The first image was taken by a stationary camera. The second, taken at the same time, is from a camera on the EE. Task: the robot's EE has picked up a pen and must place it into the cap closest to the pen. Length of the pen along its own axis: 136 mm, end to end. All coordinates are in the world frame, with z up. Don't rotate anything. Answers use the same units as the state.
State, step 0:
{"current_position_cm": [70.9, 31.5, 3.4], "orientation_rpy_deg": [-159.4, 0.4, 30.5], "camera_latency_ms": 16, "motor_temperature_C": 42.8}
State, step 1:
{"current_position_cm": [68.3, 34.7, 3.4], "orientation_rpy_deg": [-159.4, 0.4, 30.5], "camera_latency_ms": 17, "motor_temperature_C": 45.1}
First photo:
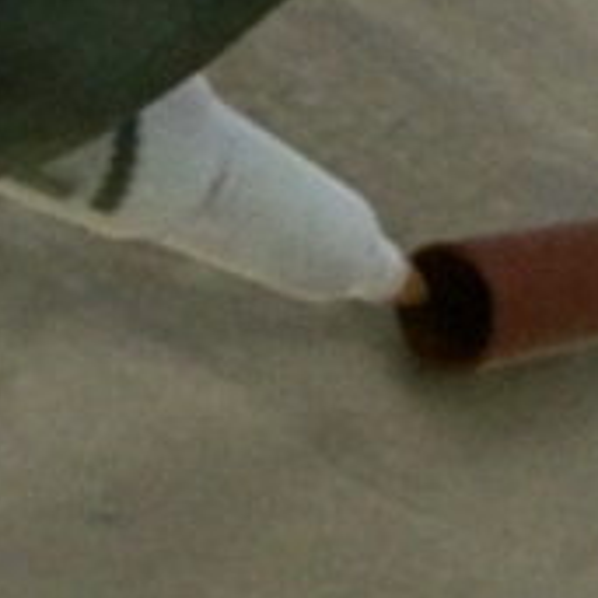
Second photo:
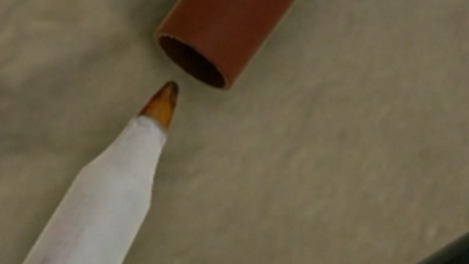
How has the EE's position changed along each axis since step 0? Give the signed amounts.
[-2.6, 3.2, 0.0]

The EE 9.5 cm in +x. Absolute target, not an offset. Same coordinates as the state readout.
[77.8, 34.7, 3.4]

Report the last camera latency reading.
17 ms
